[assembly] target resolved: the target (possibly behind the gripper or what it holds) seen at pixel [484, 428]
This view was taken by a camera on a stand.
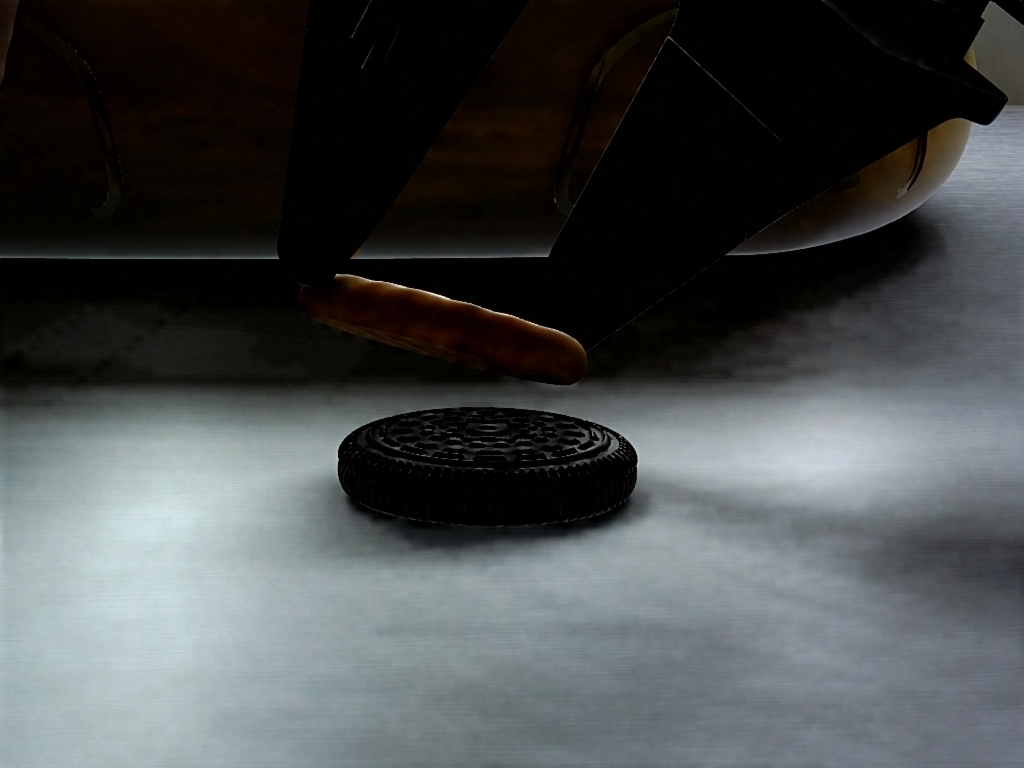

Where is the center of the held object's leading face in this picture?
(438, 352)
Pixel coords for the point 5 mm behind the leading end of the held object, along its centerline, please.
(447, 319)
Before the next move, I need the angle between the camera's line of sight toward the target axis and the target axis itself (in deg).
77°
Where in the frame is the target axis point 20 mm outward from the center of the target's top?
(486, 295)
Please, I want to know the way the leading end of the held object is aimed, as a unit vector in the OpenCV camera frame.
[-0.26, 0.97, -0.05]
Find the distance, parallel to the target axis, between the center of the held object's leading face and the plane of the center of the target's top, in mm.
9.1 mm
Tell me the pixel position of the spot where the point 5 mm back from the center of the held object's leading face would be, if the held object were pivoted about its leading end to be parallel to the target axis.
(439, 319)
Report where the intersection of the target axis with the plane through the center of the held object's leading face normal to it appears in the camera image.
(485, 367)
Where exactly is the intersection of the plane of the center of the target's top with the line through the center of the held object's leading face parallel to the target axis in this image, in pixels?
(438, 411)
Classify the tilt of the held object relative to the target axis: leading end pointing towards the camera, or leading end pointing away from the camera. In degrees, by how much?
Towards, 15°
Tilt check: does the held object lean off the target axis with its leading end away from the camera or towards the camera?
Towards
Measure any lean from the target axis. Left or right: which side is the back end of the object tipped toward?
Right
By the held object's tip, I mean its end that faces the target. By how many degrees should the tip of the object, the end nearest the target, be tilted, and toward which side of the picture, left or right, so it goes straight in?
14° to the right
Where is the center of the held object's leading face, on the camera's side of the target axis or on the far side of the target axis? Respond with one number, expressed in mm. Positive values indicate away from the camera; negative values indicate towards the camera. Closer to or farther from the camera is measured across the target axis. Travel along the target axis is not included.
10.5
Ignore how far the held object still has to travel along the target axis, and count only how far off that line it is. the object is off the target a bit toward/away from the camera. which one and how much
away, 10.5 mm
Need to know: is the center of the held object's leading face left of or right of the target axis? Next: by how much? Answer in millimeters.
Left, 6.9 mm
